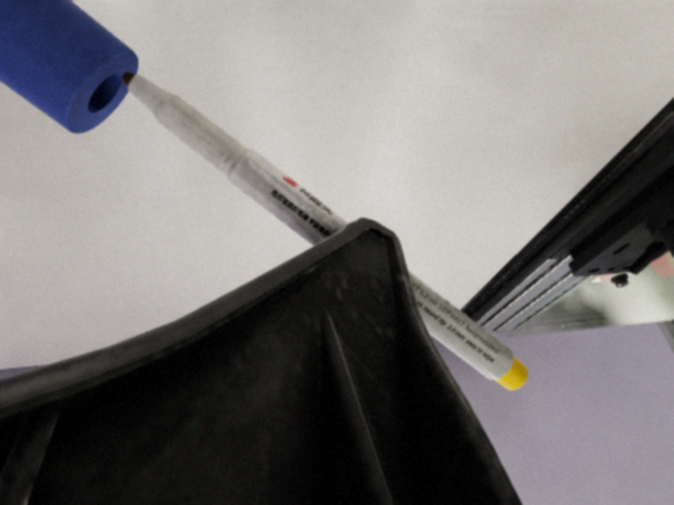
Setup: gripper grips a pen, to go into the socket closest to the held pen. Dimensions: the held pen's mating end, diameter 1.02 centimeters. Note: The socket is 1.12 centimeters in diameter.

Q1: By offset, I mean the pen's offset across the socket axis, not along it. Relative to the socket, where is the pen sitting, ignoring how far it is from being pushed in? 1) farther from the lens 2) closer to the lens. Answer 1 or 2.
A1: 2

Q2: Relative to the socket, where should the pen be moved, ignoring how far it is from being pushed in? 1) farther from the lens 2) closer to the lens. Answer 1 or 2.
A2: 1

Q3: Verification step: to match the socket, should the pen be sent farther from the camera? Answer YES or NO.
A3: YES

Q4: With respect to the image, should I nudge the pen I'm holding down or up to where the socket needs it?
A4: down
